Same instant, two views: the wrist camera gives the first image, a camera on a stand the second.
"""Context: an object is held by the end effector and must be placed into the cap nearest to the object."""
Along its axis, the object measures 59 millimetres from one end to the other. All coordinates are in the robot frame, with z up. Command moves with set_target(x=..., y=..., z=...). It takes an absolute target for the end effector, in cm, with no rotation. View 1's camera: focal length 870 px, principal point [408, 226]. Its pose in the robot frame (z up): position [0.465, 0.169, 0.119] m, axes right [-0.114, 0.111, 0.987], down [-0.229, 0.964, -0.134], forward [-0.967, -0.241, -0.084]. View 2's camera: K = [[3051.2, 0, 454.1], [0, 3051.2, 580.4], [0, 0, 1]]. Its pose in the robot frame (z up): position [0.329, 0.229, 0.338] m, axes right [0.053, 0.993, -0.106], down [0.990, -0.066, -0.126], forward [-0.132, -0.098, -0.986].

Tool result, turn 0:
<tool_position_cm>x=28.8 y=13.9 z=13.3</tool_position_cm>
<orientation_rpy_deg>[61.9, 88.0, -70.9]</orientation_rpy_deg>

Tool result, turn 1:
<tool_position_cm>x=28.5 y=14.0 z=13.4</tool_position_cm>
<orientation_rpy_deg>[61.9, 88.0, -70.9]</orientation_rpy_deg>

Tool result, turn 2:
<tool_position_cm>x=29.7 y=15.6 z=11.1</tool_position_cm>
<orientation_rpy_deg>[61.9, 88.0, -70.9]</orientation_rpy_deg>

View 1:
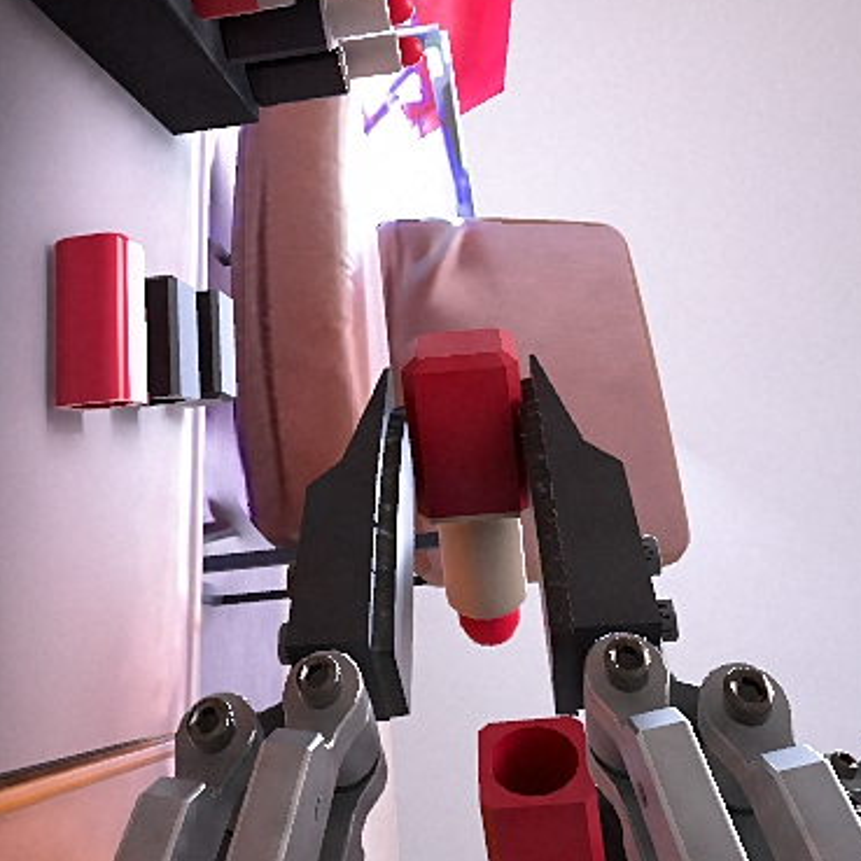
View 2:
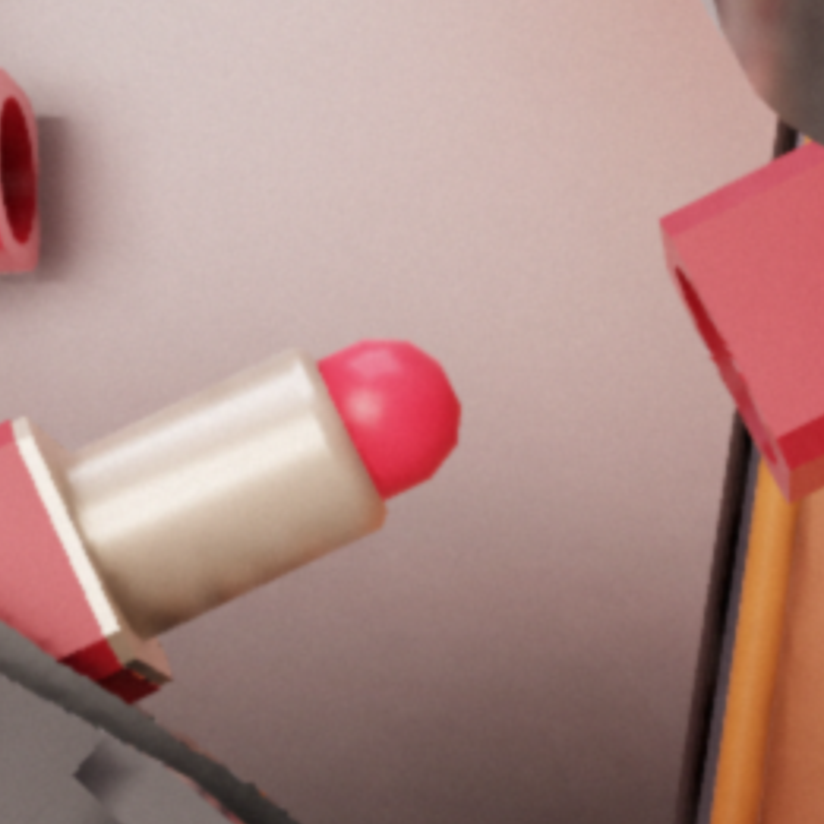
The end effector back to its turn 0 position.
set_target(x=28.8, y=13.9, z=13.3)

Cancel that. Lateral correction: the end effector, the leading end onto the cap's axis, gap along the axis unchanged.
set_target(x=30.6, y=16.0, z=11.6)
